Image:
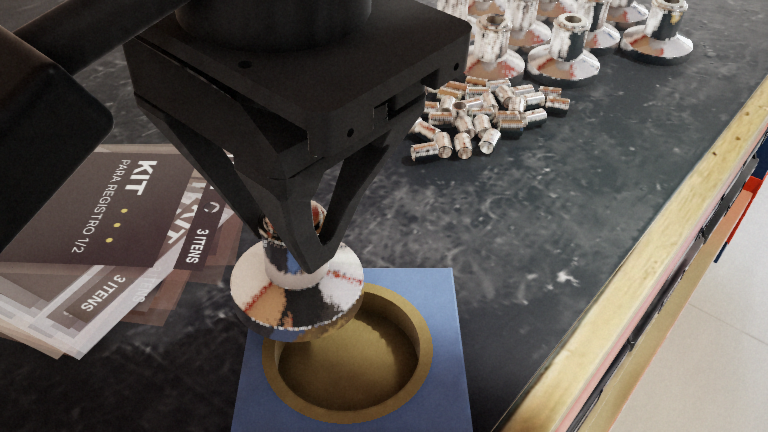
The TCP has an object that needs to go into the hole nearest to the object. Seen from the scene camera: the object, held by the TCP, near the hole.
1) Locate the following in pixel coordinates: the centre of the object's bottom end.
(298, 289)
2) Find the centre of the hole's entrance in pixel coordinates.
(347, 345)
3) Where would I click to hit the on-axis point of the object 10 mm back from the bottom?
(297, 273)
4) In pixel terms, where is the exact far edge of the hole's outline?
(341, 290)
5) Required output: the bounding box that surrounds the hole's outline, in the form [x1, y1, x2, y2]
[274, 290, 419, 411]
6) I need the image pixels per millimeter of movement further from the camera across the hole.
1.9
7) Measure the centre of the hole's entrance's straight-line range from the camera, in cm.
28.1 cm
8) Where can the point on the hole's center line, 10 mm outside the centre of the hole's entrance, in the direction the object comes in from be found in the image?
(347, 331)
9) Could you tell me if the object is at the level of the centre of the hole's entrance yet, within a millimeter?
No
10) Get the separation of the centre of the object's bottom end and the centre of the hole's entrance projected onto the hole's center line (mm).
17.7
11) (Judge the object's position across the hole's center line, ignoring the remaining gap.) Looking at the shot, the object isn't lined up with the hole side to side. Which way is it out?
Left
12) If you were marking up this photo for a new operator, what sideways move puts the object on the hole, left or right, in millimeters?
Right, 19.0 mm
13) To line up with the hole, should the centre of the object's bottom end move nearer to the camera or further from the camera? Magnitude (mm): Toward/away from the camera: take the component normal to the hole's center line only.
19.1 mm nearer
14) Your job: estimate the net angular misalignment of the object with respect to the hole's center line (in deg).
2
